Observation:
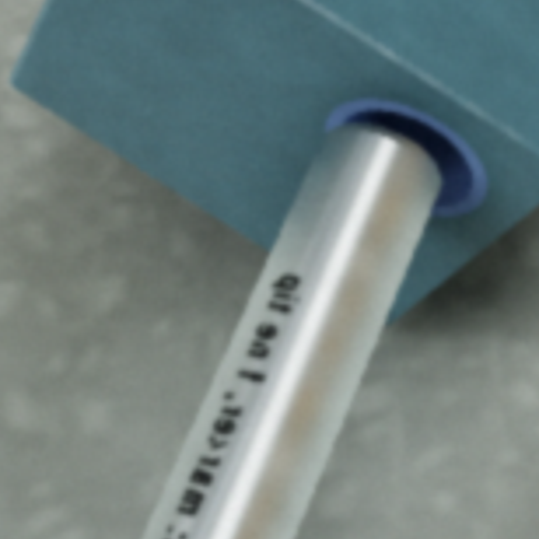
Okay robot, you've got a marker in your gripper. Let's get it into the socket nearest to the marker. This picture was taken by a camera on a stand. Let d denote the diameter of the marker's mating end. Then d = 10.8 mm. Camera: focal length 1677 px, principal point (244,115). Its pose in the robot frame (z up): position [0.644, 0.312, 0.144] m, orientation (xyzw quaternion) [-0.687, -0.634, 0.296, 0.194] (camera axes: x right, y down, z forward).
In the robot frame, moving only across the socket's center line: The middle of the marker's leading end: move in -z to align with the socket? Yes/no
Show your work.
Move right ≈ 1.7 mm, along [0.43, 0.82, -0.37]
Move away from the camera ≈ 2.7 mm, along [-0.17, -0.33, -0.93]
z: 1.7 × -0.37 + 2.7 × -0.93 = -3.1 mm
Answer: Yes

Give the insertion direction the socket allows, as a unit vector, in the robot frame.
[-0.89, 0.46, 0.00]

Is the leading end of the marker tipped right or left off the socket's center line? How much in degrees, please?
4° left

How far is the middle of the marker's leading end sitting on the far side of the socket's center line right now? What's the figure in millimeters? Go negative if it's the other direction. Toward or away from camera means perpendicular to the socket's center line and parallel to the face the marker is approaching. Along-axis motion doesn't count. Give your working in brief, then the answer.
Leading end at (386,151), socket at (405,159)
Gap along the axis ≈ 1.9 mm
Pushed straight in, it lands at (395,135)
Its miss has a component of 17.1 px toward the camera
Scale that way ≈ 6.4 px/mm
Offset = 17.1 / 6.4 = 2.7 mm
Answer: -2.7

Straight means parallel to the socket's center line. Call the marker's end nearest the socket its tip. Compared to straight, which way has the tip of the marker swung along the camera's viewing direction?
Toward the camera

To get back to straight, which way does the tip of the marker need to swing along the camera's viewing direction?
Away from the camera

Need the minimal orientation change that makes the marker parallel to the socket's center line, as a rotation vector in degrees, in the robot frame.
[-5, -9, 0]

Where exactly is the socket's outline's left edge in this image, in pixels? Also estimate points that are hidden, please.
(340,125)

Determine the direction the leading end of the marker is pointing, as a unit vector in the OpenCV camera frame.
[0.40, -0.83, 0.39]

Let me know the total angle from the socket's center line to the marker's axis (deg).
10
